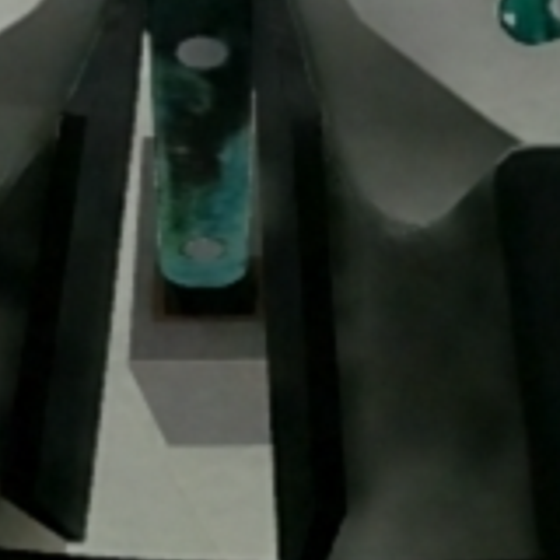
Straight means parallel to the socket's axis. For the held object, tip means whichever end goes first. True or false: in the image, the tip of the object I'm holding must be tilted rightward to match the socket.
True

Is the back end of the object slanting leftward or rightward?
It slants rightward.

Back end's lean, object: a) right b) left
a

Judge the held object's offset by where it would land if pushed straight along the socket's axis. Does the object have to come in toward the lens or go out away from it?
in

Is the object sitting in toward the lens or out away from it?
out

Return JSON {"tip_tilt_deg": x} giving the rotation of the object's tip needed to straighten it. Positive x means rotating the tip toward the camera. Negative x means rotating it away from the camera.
{"tip_tilt_deg": -2}

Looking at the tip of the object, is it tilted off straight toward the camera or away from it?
Toward
